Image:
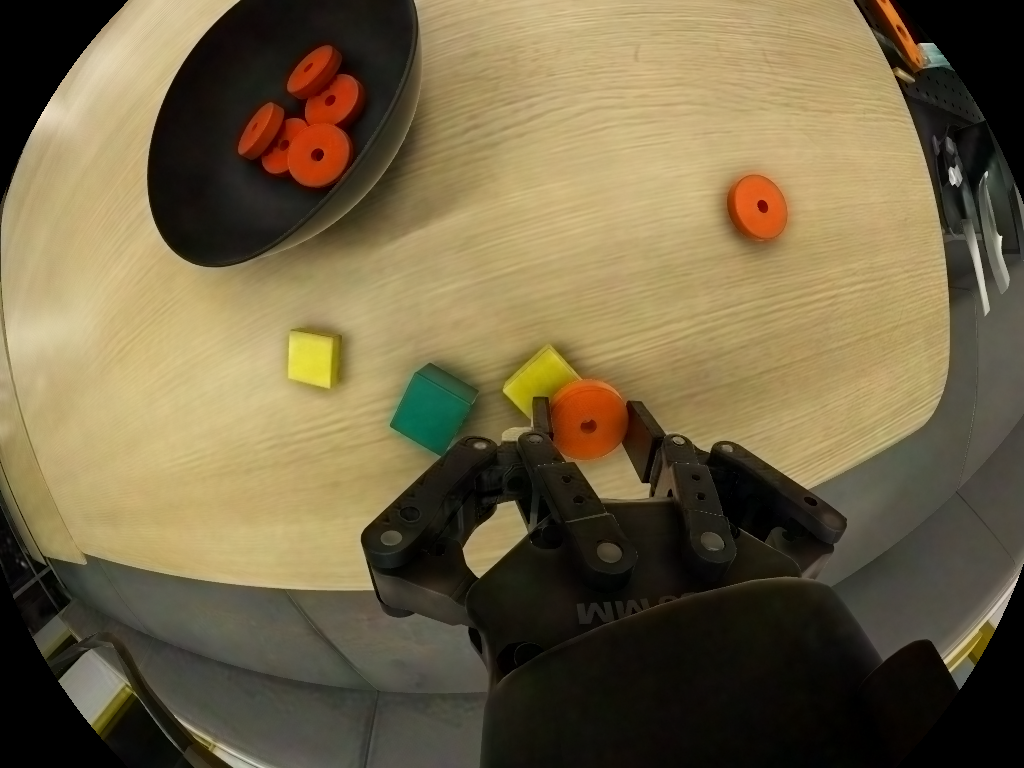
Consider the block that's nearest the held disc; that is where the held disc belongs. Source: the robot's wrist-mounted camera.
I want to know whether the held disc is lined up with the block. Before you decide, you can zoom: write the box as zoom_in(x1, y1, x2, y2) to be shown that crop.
zoom_in(440, 260, 730, 550)
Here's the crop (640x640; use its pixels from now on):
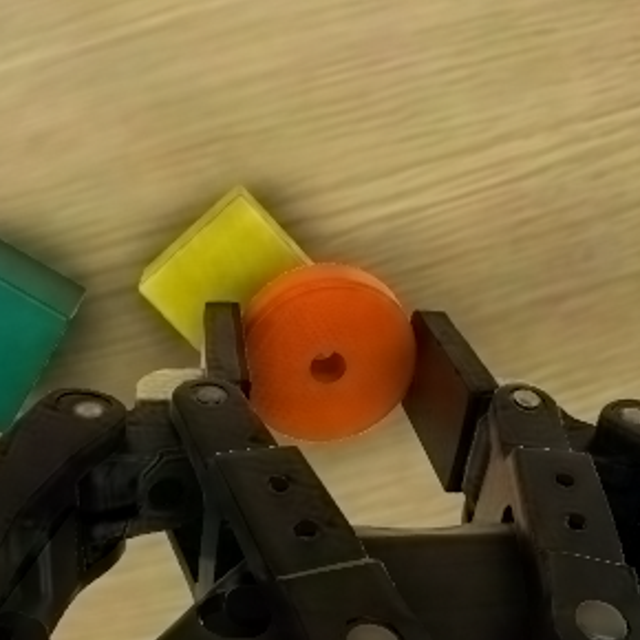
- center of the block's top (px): (235, 291)
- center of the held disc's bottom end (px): (321, 343)
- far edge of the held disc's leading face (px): (334, 416)
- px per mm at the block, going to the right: 4.5
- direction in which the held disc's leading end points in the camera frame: [0.01, -0.37, 0.93]
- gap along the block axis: 12 mm
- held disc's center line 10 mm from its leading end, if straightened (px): (326, 360)
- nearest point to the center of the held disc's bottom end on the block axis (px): (236, 307)
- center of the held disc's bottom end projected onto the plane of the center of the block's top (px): (315, 326)

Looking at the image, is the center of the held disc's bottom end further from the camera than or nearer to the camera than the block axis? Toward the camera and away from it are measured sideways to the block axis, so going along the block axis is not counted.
further

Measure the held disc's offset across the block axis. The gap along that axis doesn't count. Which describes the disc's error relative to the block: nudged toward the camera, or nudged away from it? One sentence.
It's nudged away from the camera.

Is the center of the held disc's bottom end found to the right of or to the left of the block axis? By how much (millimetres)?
right, 16 mm

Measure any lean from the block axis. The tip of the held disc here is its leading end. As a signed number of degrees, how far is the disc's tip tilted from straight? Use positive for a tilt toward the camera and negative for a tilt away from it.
+8°

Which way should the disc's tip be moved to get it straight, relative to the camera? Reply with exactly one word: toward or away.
away
